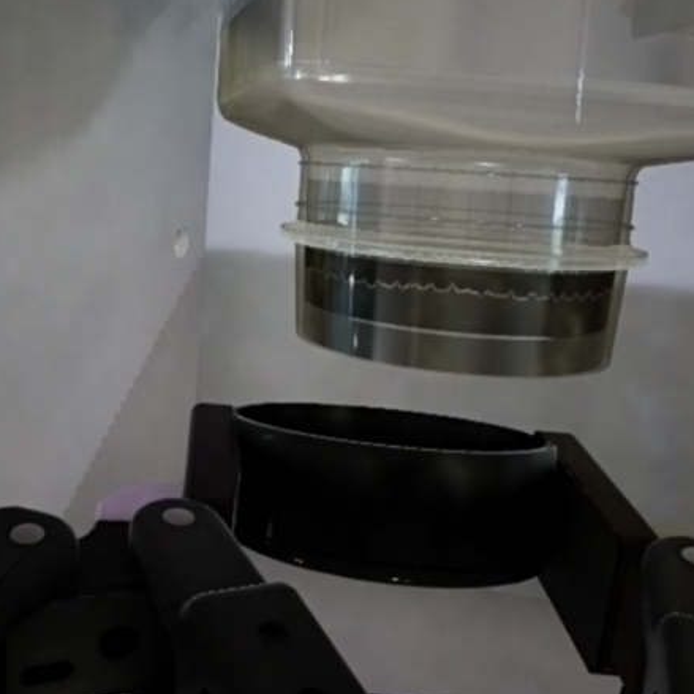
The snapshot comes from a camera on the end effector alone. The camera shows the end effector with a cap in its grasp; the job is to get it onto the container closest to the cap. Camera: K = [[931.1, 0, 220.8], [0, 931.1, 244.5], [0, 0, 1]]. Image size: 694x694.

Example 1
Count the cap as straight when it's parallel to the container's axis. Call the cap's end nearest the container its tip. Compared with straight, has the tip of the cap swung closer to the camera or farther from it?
farther

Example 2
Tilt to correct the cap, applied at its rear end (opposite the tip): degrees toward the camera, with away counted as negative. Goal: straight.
-8°

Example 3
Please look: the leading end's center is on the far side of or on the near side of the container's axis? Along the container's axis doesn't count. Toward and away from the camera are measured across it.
Far side

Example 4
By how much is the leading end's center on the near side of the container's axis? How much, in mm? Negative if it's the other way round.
-6.2

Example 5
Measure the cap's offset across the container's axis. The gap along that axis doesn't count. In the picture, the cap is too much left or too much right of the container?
Too much left

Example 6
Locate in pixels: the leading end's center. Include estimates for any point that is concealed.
[386, 424]

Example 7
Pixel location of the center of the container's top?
[447, 343]

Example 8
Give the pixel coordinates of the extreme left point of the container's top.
[295, 328]

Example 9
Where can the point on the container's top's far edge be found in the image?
[445, 319]

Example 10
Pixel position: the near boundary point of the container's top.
[449, 375]

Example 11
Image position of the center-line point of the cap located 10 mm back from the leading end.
[382, 483]

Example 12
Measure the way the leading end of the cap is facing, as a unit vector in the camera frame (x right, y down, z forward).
[0.08, -0.99, 0.06]

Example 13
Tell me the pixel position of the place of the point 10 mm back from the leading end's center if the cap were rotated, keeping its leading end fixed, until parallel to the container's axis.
[382, 481]

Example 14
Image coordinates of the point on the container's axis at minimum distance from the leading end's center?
[439, 440]

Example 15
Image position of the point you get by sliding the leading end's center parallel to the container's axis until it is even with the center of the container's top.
[394, 331]
